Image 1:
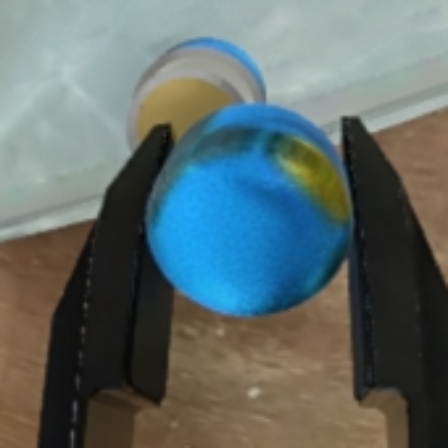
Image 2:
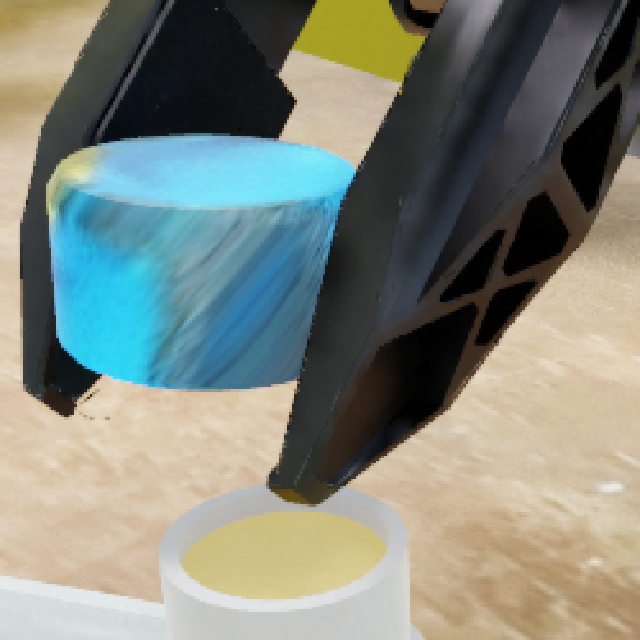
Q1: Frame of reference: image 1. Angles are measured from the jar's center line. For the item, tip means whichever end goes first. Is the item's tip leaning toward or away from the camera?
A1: It's leaning toward the camera.
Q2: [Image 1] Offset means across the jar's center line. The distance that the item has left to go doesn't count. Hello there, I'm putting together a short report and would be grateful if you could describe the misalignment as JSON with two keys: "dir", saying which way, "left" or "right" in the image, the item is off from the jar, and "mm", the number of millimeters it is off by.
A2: {"dir": "right", "mm": 15.5}
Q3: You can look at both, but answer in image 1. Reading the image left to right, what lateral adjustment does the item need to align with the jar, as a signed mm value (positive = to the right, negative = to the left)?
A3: -15.5 mm
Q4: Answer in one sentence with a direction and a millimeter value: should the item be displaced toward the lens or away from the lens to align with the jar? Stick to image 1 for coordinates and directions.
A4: It should be displaced 2.1 mm toward the lens.
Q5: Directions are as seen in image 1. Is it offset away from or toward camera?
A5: Away
